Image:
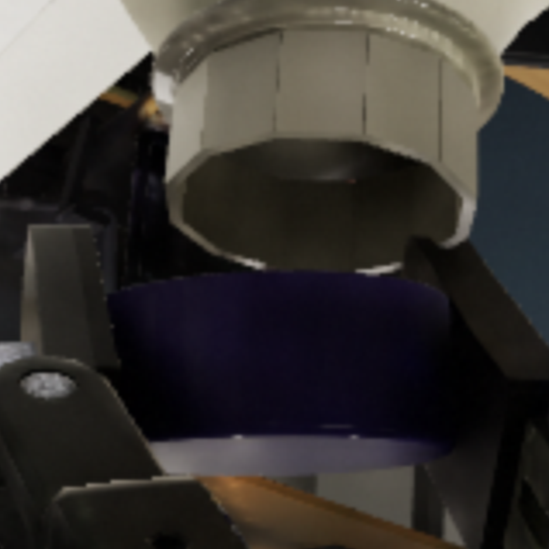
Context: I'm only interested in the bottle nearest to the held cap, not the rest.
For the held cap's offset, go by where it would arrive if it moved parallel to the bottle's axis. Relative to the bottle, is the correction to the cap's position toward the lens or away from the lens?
Toward the lens
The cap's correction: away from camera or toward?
Toward the camera.
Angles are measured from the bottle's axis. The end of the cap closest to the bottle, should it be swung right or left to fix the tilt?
It should be swung right.
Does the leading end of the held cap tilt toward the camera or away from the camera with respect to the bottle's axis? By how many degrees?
Toward, 12°
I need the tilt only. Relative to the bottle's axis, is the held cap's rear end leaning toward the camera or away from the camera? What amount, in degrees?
Away, 12°
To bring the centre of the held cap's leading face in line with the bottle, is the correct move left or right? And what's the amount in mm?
Right, 5.6 mm
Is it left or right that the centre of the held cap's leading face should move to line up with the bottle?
Right
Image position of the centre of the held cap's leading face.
[260, 308]
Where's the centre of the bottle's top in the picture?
[317, 211]
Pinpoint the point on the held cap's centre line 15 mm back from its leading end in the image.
[265, 441]
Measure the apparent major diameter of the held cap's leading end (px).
367 px
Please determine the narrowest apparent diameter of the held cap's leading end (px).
77 px
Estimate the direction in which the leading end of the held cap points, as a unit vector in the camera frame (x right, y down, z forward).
[0.02, -0.96, 0.29]
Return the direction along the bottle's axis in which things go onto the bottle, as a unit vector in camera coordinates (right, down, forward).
[0.15, -0.88, 0.46]
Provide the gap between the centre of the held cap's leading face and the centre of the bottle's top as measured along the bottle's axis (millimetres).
11.5 mm
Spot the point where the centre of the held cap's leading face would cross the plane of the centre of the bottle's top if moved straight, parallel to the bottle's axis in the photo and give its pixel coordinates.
[266, 219]
